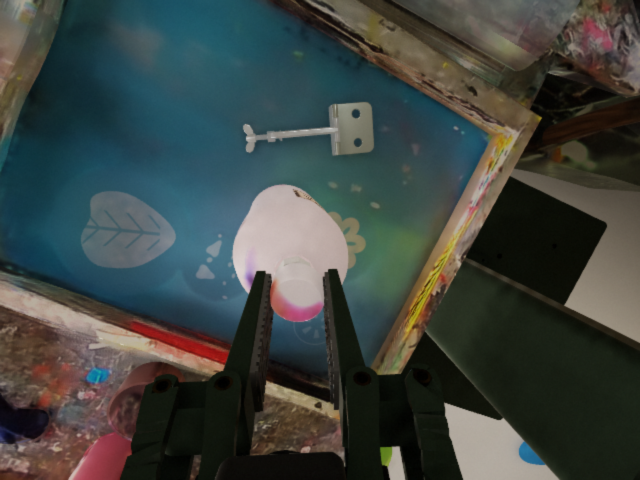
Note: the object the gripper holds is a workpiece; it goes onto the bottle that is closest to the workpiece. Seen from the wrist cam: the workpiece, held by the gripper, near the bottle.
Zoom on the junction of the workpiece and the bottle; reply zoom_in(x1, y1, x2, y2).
zoom_in(260, 230, 360, 330)
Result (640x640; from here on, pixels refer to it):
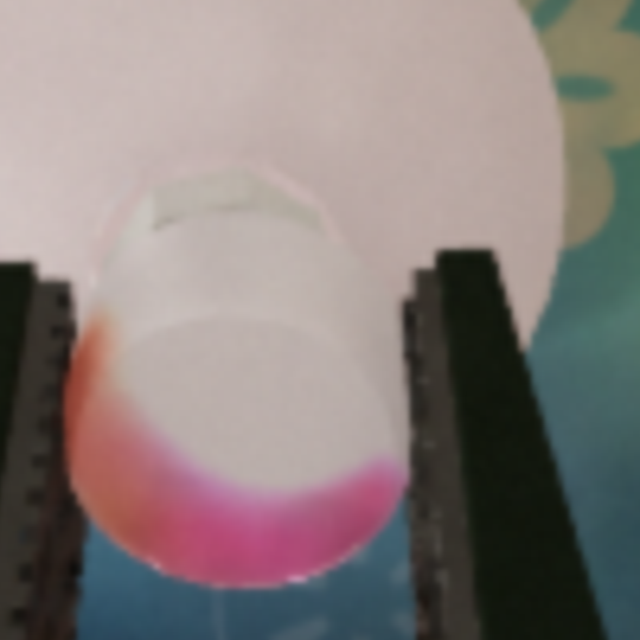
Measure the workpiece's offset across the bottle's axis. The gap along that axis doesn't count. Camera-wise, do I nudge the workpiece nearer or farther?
farther
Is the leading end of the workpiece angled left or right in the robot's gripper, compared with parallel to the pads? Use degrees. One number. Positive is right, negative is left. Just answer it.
0
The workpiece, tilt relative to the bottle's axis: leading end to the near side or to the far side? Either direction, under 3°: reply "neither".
near side
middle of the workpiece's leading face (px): (242, 358)
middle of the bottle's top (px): (229, 318)
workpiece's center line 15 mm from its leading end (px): (238, 446)
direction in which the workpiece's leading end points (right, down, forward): [-0.04, -0.34, 0.94]
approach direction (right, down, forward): [-0.13, -0.20, 0.97]
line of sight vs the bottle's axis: 18°
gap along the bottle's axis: 1.74 cm
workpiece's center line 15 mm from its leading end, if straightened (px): (256, 421)
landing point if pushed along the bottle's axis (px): (228, 296)
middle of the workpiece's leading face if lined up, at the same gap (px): (243, 382)
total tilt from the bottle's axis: 10°
